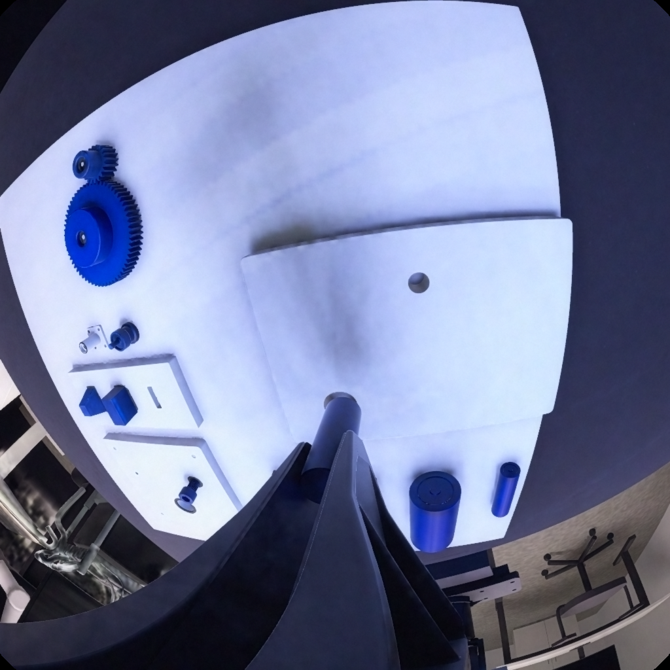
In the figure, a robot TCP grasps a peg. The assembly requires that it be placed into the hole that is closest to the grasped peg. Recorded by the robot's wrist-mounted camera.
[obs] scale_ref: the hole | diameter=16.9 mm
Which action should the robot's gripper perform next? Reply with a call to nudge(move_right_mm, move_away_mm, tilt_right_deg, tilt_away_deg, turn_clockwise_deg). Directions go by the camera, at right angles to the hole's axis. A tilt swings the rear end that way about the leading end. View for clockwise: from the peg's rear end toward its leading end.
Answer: nudge(-1.9, 11.5, 3, 9, 0)

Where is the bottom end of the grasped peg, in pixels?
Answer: (343,412)

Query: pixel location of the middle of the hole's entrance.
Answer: (340,405)

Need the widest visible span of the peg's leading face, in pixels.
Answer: 36

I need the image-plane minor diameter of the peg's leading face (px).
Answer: 31

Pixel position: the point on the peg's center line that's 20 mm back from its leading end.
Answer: (337,437)

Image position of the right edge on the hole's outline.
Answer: (357,408)

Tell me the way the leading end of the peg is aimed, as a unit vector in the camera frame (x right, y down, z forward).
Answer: [0.14, -0.25, 0.96]

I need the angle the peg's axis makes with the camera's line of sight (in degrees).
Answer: 29.5

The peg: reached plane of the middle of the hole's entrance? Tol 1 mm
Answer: No

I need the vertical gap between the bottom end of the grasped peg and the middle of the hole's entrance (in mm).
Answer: 20

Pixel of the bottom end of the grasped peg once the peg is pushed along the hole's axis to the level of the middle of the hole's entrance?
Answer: (346,387)
